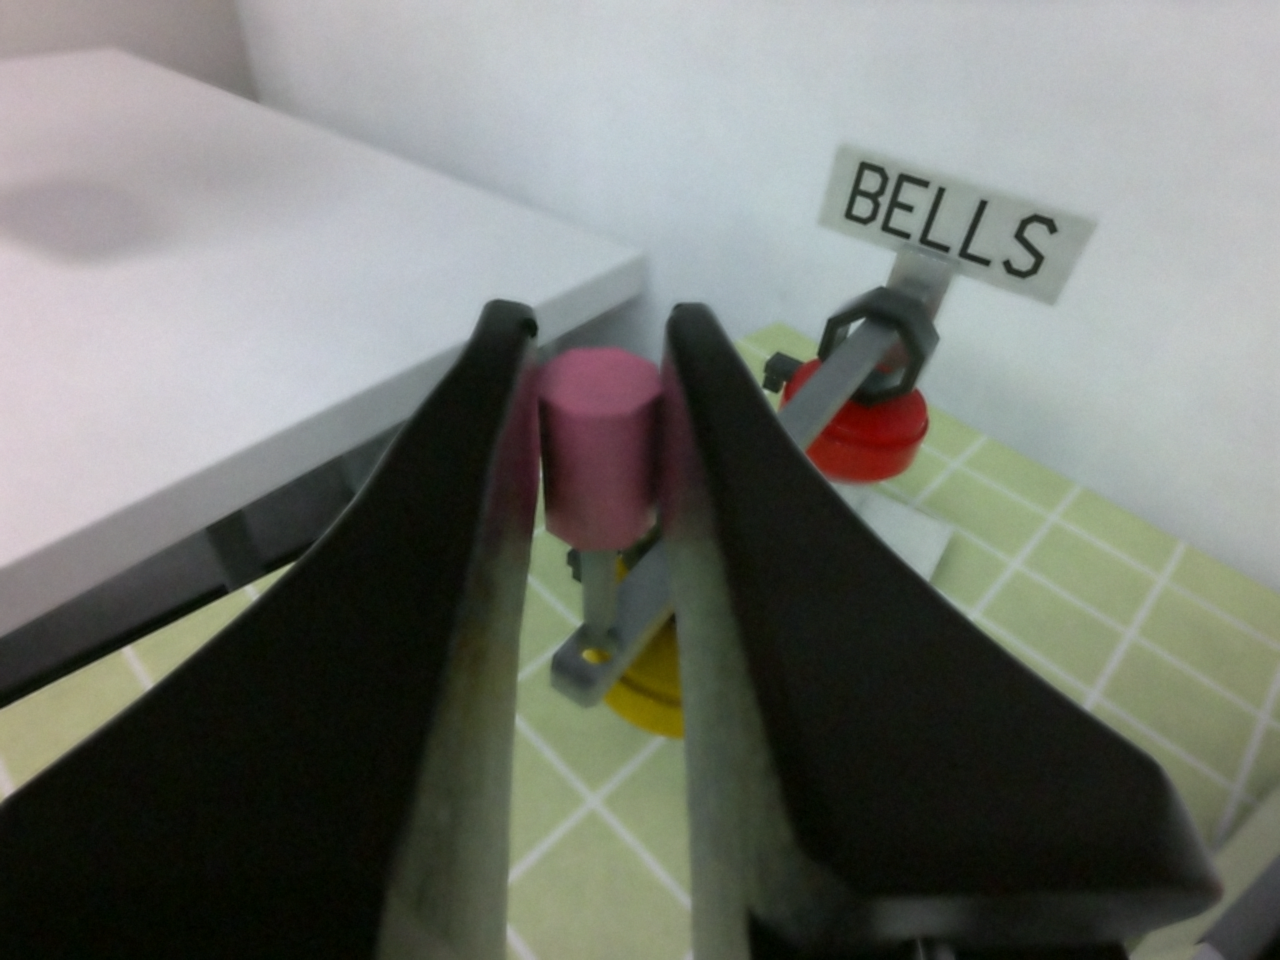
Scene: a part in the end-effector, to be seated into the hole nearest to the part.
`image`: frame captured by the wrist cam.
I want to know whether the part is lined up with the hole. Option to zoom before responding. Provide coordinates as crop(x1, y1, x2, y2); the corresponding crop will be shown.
crop(470, 440, 710, 680)
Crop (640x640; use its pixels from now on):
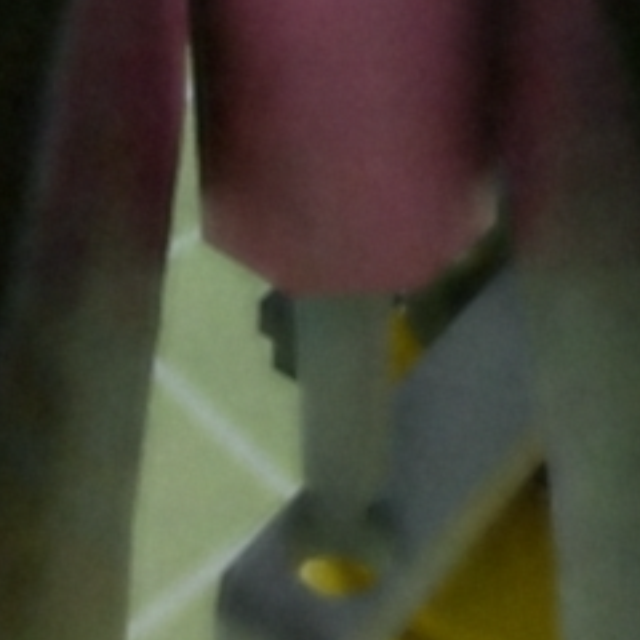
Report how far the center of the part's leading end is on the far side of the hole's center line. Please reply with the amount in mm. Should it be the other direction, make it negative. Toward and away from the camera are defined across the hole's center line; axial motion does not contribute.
0.7
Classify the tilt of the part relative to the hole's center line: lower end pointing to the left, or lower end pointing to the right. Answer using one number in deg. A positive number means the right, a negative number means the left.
4
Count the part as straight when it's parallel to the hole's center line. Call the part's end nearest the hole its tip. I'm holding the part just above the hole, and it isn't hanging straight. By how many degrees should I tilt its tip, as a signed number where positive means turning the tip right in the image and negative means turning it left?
-4°
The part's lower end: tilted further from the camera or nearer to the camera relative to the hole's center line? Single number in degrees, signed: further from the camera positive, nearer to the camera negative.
-3
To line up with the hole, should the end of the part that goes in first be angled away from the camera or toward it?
away
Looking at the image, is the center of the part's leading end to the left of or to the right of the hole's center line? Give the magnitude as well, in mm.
0.0 mm
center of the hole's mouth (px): (340, 543)
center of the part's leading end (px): (343, 514)
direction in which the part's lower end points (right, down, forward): [-0.04, 0.77, 0.64]
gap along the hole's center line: 2.0 mm
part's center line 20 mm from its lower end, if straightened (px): (365, 295)
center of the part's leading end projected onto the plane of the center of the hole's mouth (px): (341, 533)
